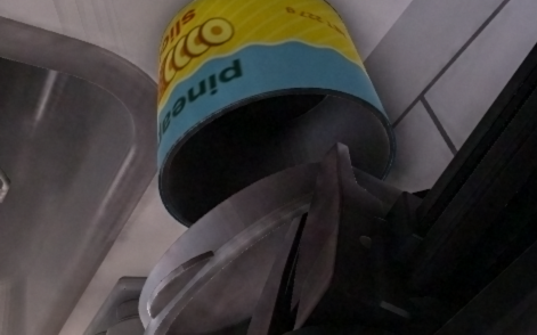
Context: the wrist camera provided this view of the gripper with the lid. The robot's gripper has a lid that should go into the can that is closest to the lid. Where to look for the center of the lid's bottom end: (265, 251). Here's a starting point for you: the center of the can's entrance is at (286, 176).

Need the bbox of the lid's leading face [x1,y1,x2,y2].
[138, 161, 361, 333]
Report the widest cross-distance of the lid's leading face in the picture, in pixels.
260
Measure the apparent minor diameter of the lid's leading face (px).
110
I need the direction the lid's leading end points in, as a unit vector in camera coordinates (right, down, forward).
[-0.60, -0.61, 0.52]
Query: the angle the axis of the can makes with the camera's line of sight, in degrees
53.4
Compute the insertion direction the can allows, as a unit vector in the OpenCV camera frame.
[-0.30, -0.69, 0.66]
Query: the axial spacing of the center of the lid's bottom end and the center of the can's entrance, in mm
19.1
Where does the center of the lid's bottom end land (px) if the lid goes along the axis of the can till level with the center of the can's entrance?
(254, 188)
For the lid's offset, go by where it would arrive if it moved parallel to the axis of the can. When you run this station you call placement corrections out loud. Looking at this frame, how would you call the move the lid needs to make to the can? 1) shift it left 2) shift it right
2
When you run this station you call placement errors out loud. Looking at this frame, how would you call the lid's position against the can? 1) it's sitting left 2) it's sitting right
1
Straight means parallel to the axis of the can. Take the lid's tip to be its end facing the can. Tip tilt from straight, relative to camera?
2.1° toward the camera.
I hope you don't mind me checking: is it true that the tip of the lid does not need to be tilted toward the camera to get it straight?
Yes
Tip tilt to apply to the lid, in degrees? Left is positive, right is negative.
-19.5°
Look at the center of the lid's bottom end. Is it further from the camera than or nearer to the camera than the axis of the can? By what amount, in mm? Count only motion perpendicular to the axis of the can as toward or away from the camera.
2.4 mm further
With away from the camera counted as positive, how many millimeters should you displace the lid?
-2.4 mm
